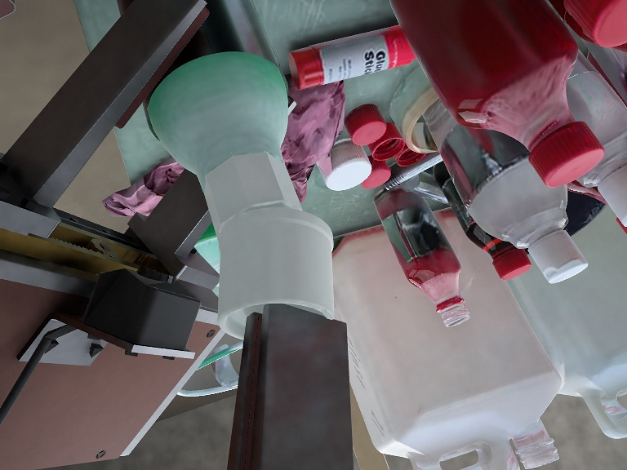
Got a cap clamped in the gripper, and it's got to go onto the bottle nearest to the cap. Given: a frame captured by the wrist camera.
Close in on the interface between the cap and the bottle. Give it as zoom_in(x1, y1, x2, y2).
zoom_in(150, 120, 370, 340)
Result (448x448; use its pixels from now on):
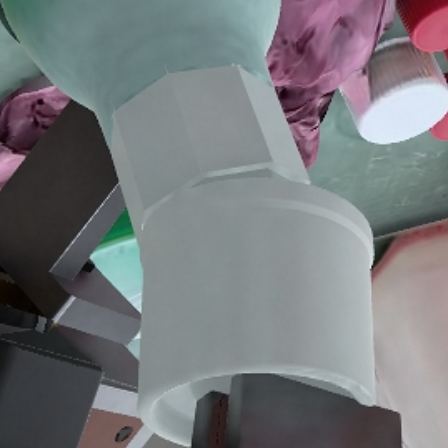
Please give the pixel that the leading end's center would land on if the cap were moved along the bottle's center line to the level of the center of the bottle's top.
[243, 195]
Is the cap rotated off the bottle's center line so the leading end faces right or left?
Right
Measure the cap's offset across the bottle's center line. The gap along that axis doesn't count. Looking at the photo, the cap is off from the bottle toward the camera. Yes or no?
Yes
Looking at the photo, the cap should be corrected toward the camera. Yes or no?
No
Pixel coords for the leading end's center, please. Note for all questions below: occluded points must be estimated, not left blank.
[257, 235]
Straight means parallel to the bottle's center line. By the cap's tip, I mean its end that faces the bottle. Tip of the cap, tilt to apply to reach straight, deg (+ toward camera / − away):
6°
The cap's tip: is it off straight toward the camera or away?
Away, by 6°.
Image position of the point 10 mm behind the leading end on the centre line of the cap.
[257, 300]
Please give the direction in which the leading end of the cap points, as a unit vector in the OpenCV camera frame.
[-0.04, -0.85, 0.52]
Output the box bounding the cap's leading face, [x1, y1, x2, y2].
[141, 170, 371, 289]
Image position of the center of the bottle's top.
[225, 214]
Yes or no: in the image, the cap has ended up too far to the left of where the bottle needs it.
No
